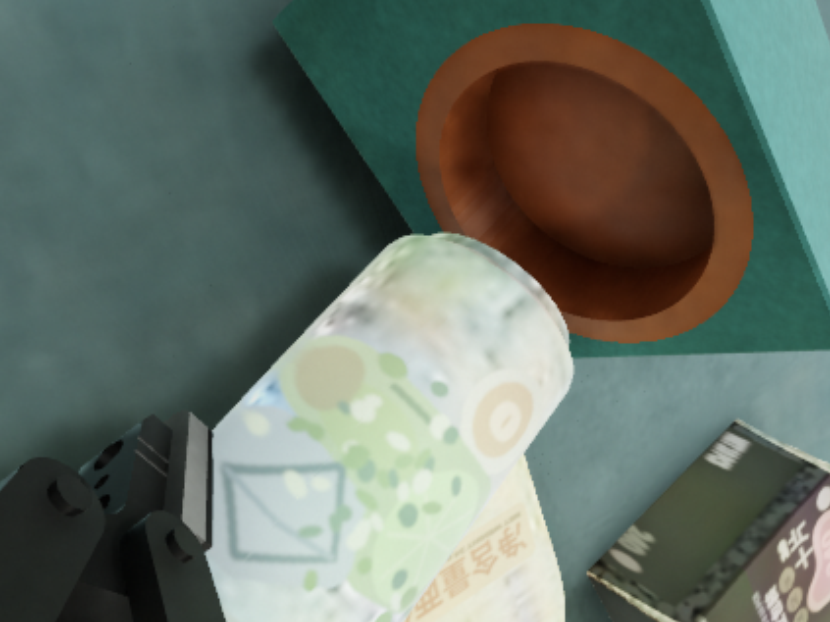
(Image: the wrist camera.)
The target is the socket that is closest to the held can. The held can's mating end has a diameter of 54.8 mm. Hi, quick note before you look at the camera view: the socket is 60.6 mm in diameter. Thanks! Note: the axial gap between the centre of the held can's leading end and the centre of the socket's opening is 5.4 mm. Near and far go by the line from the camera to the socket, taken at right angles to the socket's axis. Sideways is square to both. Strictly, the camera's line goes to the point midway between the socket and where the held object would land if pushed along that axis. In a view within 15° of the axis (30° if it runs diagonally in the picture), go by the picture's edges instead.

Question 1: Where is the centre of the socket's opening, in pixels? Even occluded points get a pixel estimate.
(562, 207)
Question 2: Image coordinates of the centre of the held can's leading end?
(491, 300)
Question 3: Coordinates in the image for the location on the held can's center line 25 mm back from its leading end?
(430, 375)
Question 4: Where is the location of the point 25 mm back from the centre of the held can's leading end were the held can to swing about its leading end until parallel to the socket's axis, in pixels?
(433, 370)
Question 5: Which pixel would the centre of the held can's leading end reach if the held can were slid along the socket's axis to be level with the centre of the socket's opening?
(503, 286)
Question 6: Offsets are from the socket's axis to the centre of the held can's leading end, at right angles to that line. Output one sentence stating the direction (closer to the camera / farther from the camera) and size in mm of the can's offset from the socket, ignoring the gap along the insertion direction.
The can is 33.1 mm farther from the camera.
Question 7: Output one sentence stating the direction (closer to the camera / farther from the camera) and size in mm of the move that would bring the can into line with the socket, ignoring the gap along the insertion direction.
Move it 33.1 mm closer to the camera.
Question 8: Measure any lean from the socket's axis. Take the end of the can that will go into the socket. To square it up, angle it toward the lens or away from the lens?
Away from the lens
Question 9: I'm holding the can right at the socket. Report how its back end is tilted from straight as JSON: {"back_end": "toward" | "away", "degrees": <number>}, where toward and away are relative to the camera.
{"back_end": "away", "degrees": 9}
